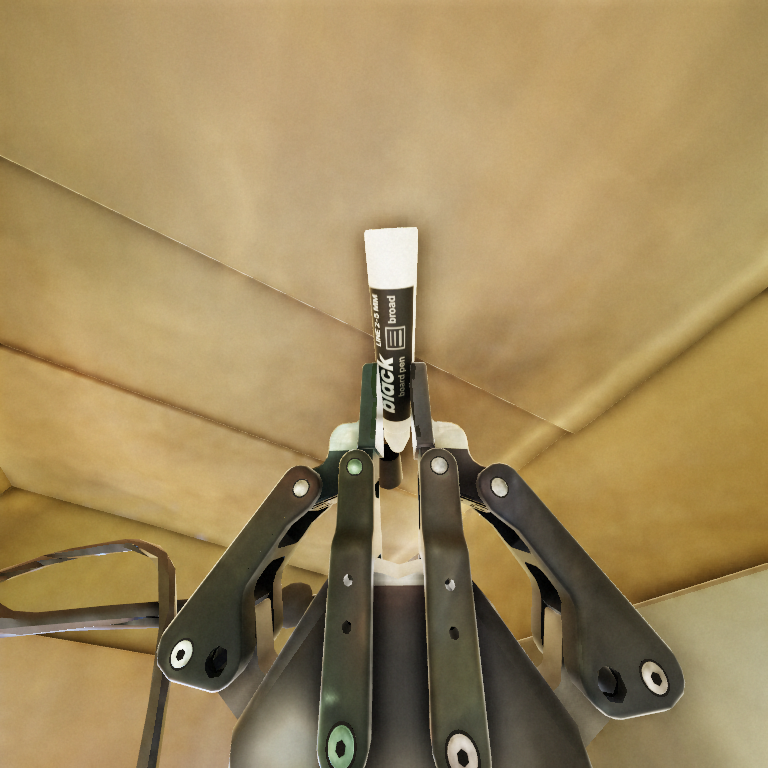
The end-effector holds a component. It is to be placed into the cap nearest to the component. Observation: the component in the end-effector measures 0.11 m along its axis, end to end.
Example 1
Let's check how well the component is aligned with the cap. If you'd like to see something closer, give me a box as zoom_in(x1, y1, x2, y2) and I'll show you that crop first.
zoom_in(330, 360, 460, 490)
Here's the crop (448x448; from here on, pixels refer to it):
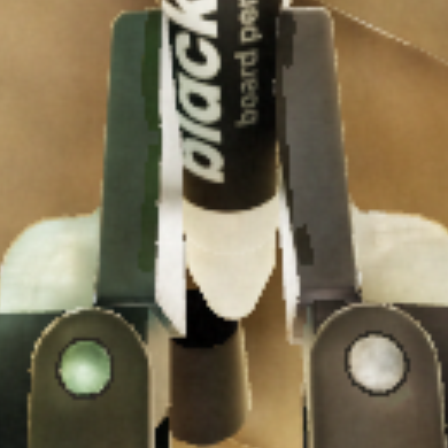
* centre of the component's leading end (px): (232, 300)
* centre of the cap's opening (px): (199, 318)
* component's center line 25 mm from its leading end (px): (228, 191)
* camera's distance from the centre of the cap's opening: 15.7 cm
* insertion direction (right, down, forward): [0.03, 0.86, 0.50]
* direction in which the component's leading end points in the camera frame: [0.05, 0.83, 0.56]
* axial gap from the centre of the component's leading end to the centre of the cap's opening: 8 mm
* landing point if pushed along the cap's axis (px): (232, 333)
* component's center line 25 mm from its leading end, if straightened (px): (231, 185)
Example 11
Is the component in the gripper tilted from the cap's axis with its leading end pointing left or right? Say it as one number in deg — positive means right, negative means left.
+1
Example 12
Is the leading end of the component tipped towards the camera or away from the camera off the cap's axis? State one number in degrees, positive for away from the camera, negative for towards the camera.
+4
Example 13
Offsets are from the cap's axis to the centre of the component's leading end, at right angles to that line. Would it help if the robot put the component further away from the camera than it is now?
Yes
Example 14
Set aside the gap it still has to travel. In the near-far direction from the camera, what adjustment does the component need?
Move it farther from the camera.
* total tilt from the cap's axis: 4°
